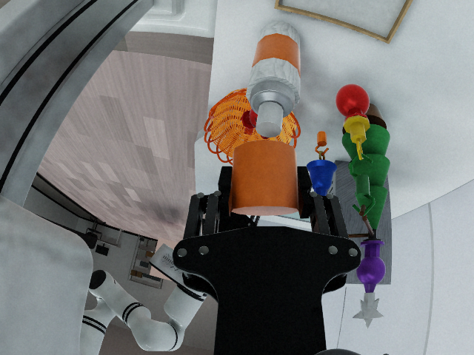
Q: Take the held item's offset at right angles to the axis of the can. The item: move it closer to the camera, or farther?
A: Closer

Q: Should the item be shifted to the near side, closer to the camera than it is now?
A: Yes

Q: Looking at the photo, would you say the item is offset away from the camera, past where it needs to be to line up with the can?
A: Yes

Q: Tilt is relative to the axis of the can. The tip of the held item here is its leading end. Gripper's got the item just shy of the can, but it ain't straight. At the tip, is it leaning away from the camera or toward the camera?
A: Toward

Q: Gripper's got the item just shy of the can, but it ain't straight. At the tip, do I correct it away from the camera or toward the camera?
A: Away

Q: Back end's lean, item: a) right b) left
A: a
